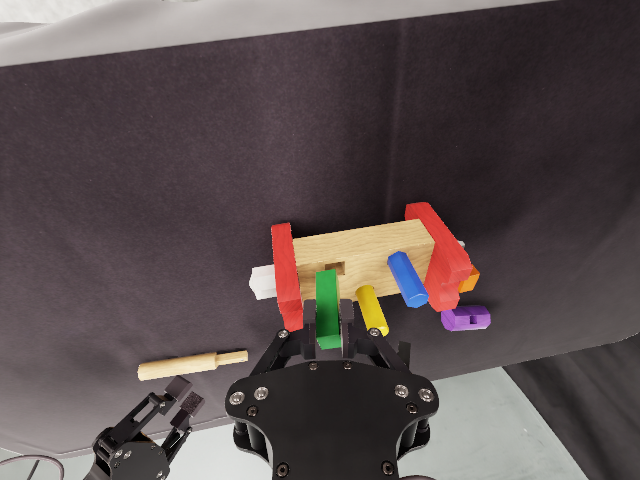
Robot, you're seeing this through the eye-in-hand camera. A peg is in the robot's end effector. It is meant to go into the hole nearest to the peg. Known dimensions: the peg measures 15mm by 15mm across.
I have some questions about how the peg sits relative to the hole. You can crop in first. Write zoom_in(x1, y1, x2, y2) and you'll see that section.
zoom_in(280, 220, 390, 330)
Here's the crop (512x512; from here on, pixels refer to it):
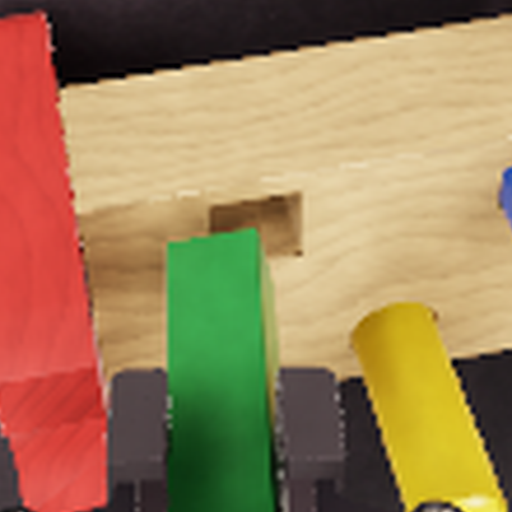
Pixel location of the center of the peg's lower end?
[220, 261]
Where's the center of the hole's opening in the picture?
[256, 232]
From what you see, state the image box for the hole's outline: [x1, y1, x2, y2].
[207, 192, 302, 270]
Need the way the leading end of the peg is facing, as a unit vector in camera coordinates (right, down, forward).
[-0.01, -0.67, 0.74]
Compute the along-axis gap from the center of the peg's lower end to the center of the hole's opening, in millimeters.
6.4
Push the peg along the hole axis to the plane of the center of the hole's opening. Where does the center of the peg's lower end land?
[213, 232]
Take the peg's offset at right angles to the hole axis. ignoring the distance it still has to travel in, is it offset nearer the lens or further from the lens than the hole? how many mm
nearer the lens, 2.7 mm
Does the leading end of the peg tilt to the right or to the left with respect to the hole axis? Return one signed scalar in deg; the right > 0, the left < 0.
8.8
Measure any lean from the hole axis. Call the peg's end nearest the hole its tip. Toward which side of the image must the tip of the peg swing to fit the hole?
Left
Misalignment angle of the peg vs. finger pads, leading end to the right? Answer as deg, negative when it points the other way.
0.0
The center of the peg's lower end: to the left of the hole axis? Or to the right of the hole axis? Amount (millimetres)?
6.9 mm left
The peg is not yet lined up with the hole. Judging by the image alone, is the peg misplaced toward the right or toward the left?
Toward the left
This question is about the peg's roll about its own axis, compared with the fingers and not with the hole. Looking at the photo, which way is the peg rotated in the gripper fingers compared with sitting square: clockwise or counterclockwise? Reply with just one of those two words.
counterclockwise
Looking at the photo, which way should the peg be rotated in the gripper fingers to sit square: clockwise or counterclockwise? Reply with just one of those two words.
clockwise
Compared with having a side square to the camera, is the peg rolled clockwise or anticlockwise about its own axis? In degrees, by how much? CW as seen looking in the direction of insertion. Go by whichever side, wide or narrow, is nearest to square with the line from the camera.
10.8 degrees anticlockwise
